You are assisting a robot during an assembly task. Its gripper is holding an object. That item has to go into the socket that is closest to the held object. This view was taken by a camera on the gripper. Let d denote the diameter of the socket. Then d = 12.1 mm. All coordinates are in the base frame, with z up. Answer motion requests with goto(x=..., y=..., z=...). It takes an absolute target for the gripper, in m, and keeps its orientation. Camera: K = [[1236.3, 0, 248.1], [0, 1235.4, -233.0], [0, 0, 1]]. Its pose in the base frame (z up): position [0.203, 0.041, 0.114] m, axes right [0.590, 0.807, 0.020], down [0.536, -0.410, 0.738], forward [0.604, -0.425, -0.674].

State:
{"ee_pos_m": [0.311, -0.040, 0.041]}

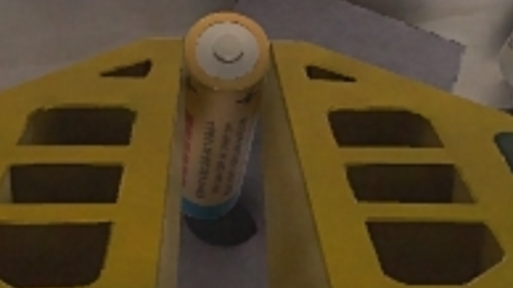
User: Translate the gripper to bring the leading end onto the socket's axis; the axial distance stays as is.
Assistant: goto(x=0.313, y=-0.038, z=0.042)
